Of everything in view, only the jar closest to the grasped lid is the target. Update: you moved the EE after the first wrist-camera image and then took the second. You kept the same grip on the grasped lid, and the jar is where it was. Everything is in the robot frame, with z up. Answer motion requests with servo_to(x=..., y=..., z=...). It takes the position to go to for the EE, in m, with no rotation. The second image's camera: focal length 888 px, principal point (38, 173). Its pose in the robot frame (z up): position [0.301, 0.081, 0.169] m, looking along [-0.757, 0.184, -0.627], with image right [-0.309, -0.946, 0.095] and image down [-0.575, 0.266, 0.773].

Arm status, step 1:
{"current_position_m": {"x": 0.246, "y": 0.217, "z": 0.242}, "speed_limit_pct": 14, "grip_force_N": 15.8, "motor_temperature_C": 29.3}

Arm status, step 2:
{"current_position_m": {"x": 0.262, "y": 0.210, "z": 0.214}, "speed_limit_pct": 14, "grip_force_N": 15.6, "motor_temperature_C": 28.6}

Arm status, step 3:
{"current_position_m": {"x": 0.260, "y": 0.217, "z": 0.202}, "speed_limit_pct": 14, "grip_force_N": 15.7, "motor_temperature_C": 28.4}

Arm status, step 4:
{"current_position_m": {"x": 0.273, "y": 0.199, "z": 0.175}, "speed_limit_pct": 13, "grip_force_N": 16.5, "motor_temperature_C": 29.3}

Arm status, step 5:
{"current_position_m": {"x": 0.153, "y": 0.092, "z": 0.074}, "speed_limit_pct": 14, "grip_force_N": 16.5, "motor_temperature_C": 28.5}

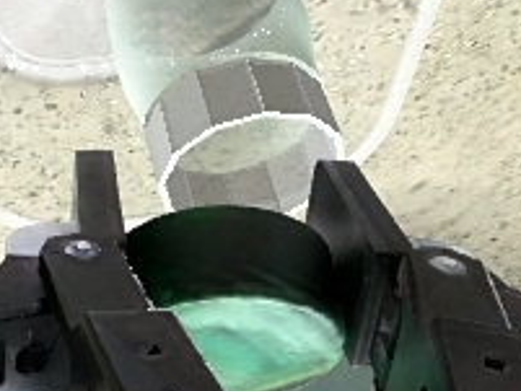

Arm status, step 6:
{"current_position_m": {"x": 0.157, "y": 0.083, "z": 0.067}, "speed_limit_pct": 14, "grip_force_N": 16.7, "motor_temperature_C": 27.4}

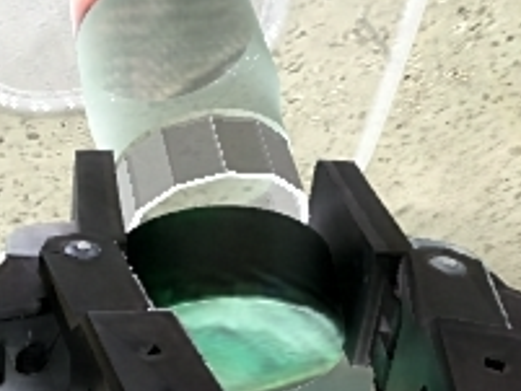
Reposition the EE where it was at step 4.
servo_to(x=0.273, y=0.199, z=0.175)

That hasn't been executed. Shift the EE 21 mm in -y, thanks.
servo_to(x=0.157, y=0.062, z=0.067)

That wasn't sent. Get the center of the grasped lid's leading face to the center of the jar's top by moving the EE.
servo_to(x=0.153, y=0.081, z=0.057)
